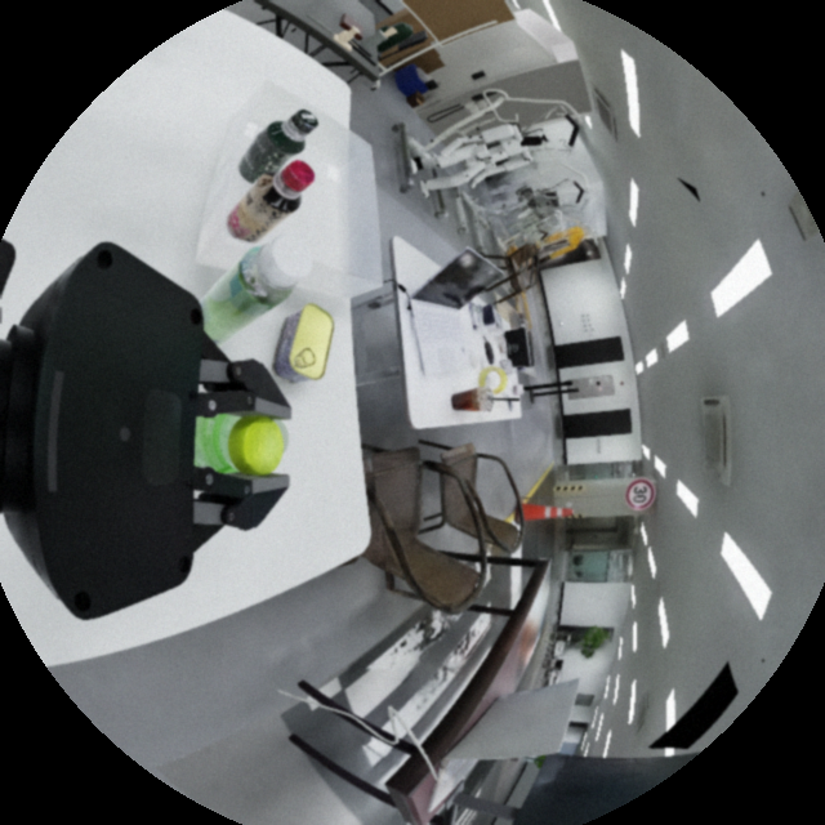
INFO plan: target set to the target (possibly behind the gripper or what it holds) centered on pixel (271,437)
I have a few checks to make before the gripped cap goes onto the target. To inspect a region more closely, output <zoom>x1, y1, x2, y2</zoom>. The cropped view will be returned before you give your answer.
<zoom>150, 340, 330, 520</zoom>
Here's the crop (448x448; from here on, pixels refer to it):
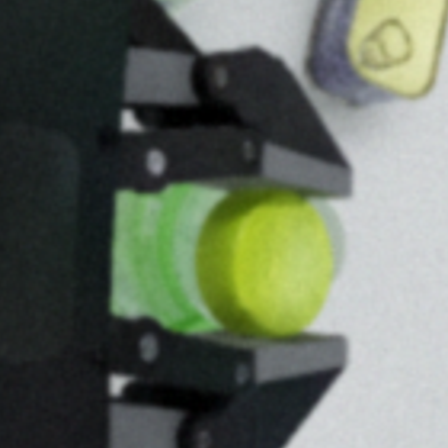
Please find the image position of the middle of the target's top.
[302, 243]
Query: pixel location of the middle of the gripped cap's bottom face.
[250, 262]
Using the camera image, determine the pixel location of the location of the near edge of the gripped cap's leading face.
[194, 266]
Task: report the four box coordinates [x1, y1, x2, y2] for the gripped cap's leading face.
[194, 188, 301, 336]
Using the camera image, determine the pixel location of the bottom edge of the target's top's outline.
[306, 298]
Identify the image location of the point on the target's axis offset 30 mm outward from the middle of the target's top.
[371, 239]
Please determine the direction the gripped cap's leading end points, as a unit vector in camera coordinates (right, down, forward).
[-0.95, 0.05, 0.32]
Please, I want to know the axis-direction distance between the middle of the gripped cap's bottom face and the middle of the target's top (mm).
15 mm
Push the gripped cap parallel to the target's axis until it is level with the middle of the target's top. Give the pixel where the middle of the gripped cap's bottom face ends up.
[222, 263]
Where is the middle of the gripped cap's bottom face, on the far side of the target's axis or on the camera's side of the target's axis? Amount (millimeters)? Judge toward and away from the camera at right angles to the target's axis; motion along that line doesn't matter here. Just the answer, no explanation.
Camera's side, 22 mm
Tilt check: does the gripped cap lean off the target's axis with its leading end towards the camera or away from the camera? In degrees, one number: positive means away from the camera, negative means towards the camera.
-15
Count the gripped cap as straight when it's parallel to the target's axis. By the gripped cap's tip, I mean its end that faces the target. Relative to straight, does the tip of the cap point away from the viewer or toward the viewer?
toward
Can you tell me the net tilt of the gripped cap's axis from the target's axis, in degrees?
15°
